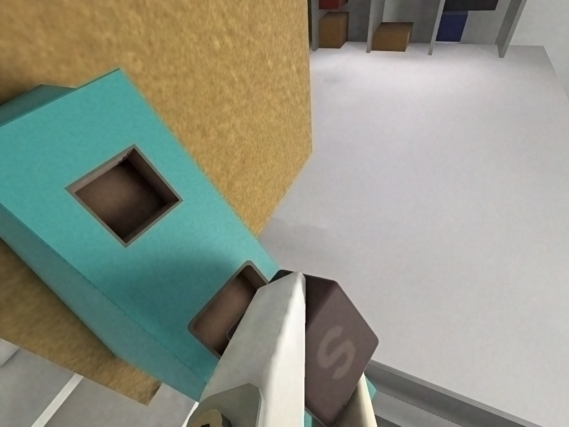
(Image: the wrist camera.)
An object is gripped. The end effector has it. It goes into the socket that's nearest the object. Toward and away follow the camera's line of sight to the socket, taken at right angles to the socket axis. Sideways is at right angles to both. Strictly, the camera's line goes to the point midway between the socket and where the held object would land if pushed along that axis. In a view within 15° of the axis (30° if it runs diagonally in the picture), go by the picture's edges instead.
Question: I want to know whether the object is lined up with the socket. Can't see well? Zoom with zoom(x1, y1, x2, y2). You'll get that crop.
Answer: zoom(120, 177, 370, 427)
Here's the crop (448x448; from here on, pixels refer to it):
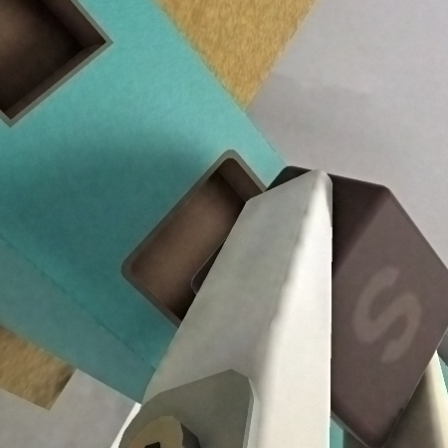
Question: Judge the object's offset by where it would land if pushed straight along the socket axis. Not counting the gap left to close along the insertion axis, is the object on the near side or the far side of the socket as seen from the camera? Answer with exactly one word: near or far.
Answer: far
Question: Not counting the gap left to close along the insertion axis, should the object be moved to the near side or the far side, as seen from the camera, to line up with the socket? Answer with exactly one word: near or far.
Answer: near
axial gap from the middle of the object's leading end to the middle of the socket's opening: 18 mm
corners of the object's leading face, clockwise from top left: (285, 161), (358, 251), (277, 372), (184, 282)
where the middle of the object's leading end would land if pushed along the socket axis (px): (239, 245)
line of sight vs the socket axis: 32°
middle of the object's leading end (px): (281, 265)
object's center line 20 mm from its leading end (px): (341, 295)
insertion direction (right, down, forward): [-0.58, 0.04, 0.82]
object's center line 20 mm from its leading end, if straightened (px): (341, 294)
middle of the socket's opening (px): (225, 254)
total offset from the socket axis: 4 mm
